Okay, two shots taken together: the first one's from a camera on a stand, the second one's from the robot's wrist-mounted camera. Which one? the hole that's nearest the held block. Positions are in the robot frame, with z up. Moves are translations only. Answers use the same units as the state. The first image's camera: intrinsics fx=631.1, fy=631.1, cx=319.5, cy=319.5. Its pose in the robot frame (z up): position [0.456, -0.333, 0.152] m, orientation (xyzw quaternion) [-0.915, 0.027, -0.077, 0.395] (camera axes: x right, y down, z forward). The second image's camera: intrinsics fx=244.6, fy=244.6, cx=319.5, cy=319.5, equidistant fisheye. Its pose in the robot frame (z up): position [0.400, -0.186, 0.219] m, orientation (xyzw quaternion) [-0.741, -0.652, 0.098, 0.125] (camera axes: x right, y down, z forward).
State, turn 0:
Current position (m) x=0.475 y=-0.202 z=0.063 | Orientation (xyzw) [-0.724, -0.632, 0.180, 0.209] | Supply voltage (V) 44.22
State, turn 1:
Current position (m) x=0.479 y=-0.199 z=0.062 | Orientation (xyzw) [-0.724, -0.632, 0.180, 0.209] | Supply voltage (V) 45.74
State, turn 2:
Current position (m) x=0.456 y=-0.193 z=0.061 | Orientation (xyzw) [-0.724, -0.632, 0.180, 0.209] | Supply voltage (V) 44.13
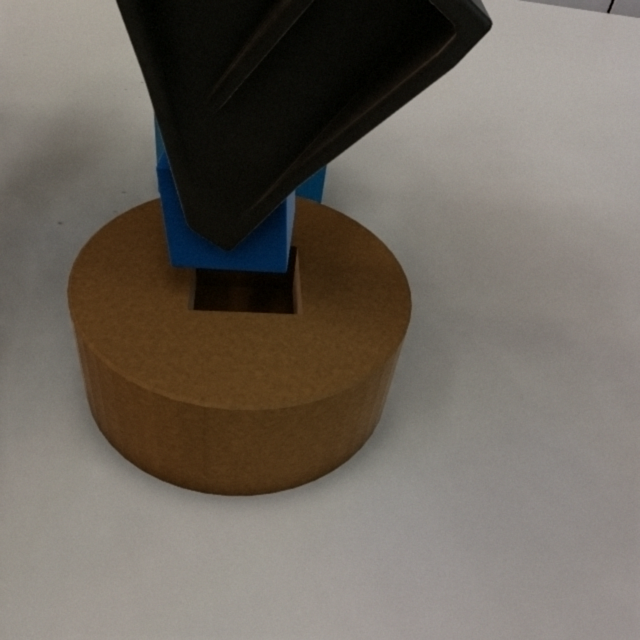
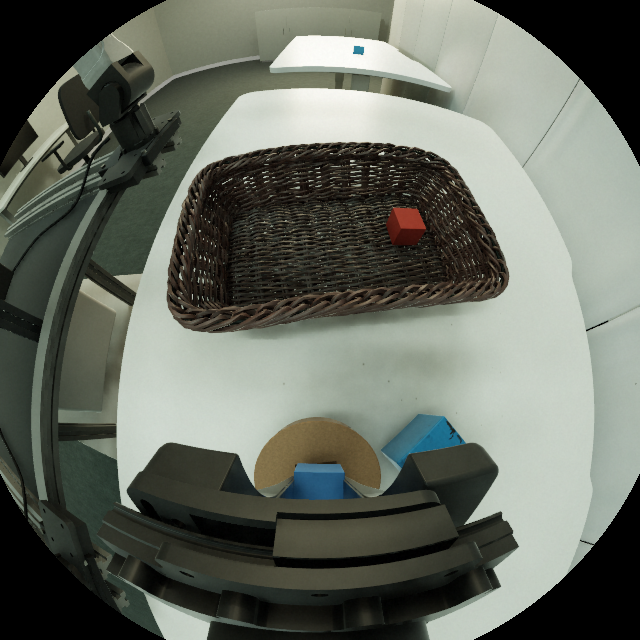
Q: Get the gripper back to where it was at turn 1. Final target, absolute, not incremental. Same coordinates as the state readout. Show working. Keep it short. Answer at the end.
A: Now at x=0.456 y=-0.193 z=0.061
Move by x=0.023 y=-0.006 z=0.001
x: 0.456 + 0.023 = 0.479
y: -0.193 - 0.006 = -0.199
z: 0.061 + 0.001 = 0.062
Final answer: x=0.479 y=-0.199 z=0.062
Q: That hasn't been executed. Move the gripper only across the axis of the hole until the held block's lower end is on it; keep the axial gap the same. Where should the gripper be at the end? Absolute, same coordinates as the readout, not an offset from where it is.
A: x=0.459 y=-0.194 z=0.061
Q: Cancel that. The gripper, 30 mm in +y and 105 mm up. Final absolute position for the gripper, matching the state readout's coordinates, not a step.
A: x=0.456 y=-0.163 z=0.166
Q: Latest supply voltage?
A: 44.13 V
